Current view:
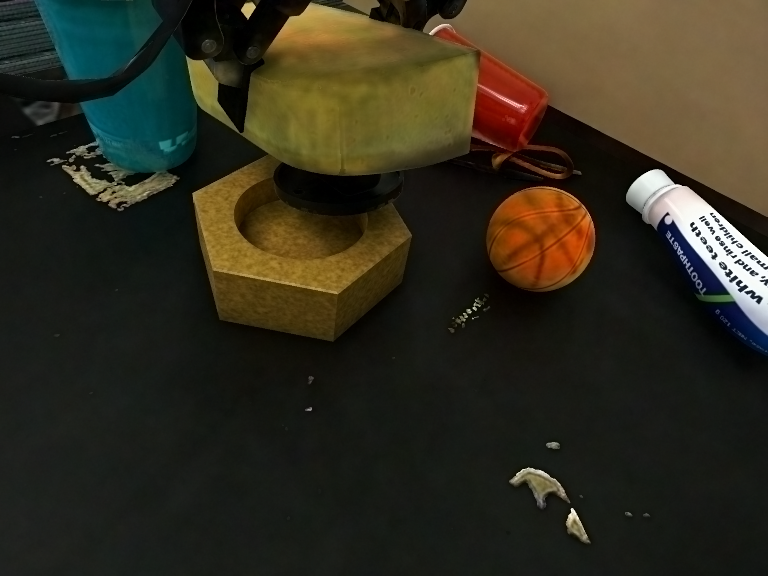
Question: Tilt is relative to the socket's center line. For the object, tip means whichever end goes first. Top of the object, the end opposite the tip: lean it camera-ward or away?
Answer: Camera-ward
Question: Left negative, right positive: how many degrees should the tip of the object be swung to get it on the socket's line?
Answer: -6°
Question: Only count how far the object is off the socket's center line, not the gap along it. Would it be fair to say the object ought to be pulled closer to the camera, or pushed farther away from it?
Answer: pulled
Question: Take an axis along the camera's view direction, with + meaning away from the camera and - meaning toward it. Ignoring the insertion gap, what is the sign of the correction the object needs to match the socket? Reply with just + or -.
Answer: -
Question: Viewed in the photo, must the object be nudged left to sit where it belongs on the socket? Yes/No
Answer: Yes
